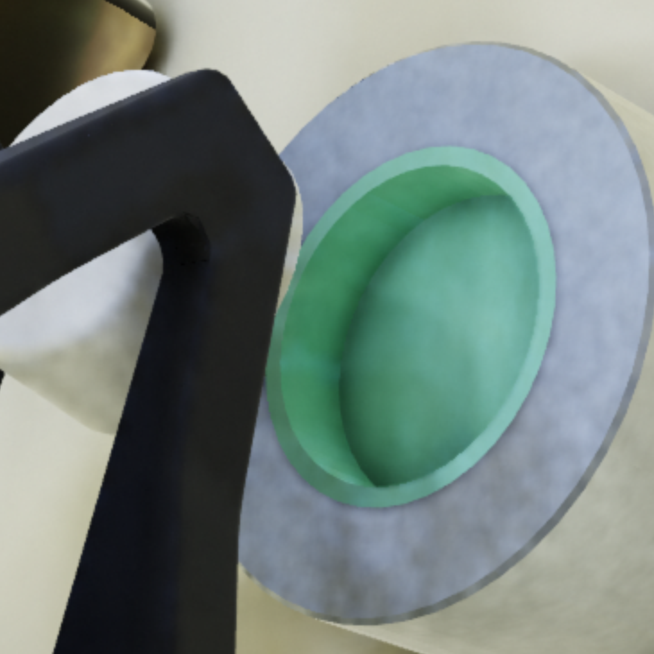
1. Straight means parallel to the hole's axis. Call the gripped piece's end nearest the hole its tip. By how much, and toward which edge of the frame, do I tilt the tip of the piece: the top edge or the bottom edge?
9.8° toward the top edge

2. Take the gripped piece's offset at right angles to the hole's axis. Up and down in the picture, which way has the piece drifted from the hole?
Down

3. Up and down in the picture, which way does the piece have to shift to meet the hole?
Up

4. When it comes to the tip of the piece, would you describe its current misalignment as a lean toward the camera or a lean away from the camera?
Toward

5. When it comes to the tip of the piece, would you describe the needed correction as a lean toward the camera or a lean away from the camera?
Away

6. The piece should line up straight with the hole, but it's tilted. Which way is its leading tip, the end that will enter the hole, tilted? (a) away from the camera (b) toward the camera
b

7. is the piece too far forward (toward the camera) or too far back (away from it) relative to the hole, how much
too far back, 3.9 mm
